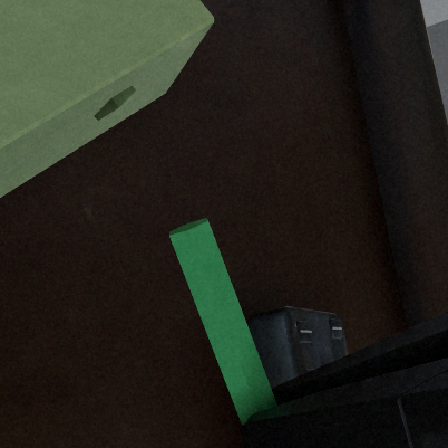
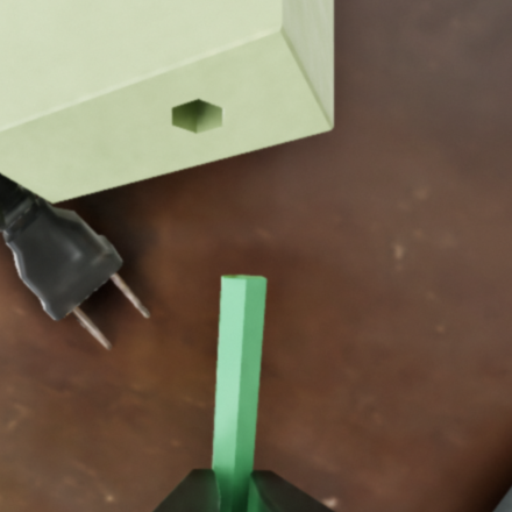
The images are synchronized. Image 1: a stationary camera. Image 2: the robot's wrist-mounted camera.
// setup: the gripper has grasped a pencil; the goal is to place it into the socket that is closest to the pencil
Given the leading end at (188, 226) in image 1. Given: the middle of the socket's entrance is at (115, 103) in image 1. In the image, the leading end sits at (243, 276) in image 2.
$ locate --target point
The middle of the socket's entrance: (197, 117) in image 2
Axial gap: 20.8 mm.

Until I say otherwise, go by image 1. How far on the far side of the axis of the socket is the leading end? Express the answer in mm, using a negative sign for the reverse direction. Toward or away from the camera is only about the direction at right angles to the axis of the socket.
12
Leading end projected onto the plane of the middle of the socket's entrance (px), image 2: (244, 150)
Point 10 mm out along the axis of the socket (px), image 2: (197, 183)
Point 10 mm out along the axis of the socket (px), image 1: (157, 153)
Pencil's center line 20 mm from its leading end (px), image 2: (236, 396)

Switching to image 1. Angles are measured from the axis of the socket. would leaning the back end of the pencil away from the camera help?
no

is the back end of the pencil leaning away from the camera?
yes
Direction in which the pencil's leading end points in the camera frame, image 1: [-0.32, -0.93, -0.18]
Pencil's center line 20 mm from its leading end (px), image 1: (229, 335)
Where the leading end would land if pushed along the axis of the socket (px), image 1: (106, 129)

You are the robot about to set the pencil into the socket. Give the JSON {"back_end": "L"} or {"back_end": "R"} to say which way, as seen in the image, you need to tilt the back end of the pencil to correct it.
{"back_end": "R"}

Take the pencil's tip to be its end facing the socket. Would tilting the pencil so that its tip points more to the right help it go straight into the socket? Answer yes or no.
no

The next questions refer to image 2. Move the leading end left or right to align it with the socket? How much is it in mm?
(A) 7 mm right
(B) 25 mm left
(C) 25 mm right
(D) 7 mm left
D

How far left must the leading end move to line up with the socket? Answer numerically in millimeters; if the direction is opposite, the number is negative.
7

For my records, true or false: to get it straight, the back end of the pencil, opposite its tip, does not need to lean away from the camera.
True

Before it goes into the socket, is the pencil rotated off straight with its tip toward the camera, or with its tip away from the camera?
It's rotated with its tip toward the camera.
